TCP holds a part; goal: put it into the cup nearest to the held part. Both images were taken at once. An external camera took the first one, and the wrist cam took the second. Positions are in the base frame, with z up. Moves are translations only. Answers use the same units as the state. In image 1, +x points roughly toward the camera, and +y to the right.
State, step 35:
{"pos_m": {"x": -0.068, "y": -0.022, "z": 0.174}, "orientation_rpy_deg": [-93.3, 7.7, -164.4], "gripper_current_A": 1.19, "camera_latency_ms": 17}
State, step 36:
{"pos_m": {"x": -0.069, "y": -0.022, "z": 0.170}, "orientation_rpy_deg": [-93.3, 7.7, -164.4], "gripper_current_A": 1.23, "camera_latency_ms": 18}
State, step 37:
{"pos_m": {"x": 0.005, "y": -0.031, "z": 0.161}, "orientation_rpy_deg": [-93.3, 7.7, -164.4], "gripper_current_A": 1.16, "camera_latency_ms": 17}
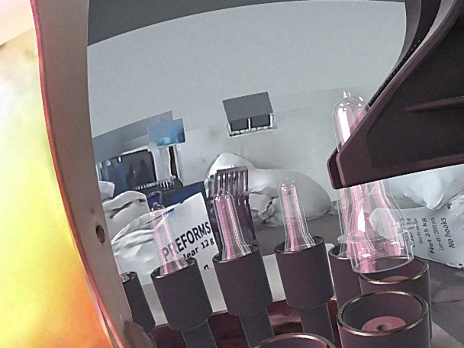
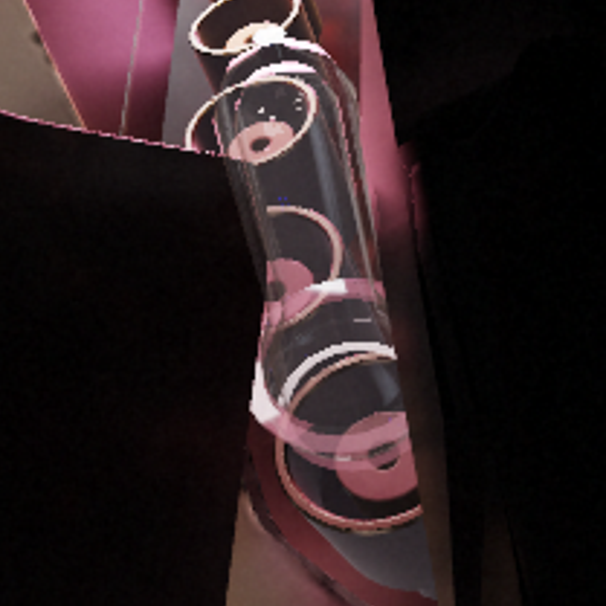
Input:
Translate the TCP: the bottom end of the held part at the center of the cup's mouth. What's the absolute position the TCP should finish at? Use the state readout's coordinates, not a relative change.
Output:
{"x": 0.007, "y": -0.034, "z": 0.141}
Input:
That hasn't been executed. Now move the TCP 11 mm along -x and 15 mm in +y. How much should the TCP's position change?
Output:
{"x": -0.011, "y": 0.015, "z": 0.000}
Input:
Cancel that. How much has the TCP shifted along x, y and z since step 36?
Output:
{"x": 0.074, "y": -0.009, "z": -0.009}
